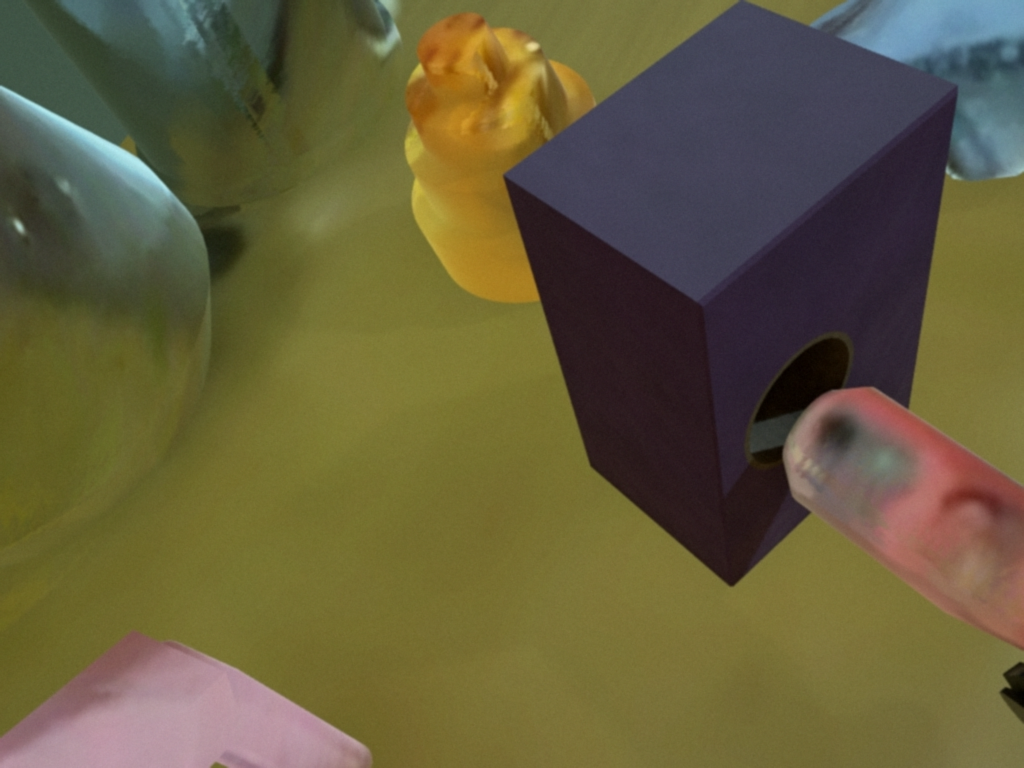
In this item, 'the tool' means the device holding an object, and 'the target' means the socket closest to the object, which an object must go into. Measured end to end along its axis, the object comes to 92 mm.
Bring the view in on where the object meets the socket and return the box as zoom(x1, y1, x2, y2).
zoom(554, 190, 1024, 660)
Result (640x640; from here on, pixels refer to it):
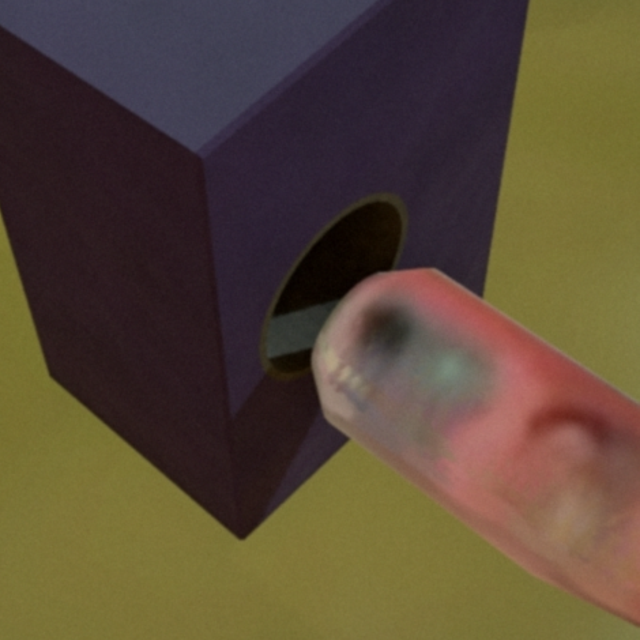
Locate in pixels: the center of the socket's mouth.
(336, 288)
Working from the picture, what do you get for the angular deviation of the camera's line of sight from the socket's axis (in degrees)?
68
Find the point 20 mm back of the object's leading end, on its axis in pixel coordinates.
(492, 425)
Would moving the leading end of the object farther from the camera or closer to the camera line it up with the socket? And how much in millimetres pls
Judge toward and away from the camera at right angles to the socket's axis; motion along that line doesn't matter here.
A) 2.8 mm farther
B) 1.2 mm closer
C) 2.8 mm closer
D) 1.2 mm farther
C
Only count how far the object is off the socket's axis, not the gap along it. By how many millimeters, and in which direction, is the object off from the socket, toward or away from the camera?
2.8 mm away from the camera
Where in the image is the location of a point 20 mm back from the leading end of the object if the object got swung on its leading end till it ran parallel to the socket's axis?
(495, 423)
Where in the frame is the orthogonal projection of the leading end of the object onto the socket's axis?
(357, 302)
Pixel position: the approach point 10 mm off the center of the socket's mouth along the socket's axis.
(404, 334)
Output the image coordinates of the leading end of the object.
(352, 324)
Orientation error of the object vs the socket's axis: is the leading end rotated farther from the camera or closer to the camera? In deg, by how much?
0°
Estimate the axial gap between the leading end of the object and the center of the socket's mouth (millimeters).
3.2
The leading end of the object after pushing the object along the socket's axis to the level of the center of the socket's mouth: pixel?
(331, 309)
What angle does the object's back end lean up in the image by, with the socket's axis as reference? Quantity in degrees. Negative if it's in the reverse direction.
-1
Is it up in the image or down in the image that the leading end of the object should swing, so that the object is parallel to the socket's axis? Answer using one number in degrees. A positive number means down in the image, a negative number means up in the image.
1
